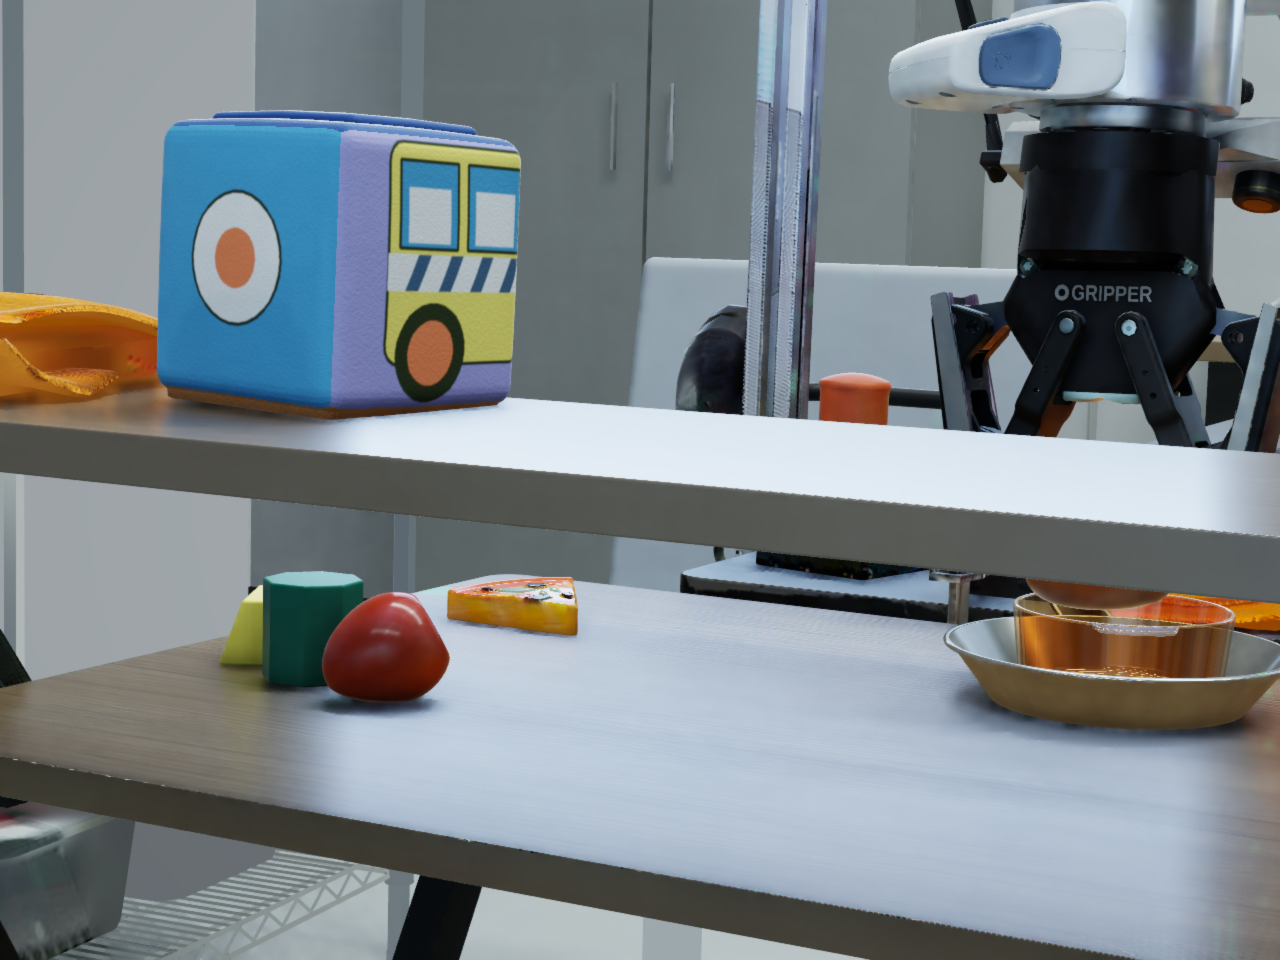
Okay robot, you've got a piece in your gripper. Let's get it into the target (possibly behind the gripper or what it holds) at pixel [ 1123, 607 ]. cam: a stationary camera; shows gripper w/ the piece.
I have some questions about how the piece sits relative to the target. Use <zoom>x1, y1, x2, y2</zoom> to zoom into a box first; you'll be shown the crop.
<zoom>740, 380, 1280, 920</zoom>
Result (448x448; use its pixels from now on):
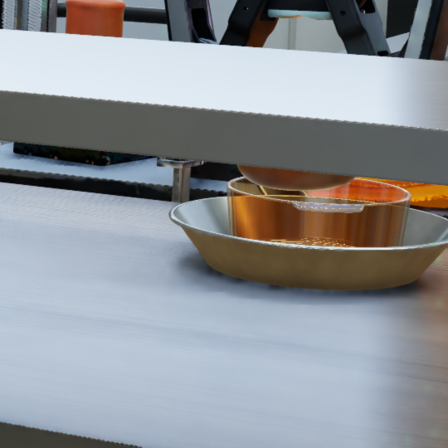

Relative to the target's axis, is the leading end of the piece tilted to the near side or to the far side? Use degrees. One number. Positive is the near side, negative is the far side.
-7

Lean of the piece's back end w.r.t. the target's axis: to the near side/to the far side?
Near side

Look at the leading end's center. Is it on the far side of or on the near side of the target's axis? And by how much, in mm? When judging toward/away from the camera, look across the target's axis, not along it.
Unclear from this view: probably between 13.0 mm to the near side and 0.0 mm. I'd look again from closer, or from another side.

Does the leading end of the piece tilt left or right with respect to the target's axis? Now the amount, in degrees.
Right, 1 deg

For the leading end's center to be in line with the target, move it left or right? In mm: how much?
Right, 9.8 mm

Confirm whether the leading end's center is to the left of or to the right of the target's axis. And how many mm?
Left, 9.8 mm

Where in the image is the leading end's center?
(297,179)

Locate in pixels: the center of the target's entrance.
(318,188)

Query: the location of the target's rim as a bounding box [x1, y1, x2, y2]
[230, 174, 407, 203]

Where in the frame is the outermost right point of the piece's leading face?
(349,181)

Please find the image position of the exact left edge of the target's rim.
(230,183)

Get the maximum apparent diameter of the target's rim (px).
177 px

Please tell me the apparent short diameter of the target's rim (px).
28 px

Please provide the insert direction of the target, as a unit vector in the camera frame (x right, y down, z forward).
[-0.03, 0.99, 0.12]

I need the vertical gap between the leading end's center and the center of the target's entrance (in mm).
5.0 mm

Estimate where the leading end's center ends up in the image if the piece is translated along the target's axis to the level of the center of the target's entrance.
(296,190)

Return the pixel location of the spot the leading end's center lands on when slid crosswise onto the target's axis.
(318,178)
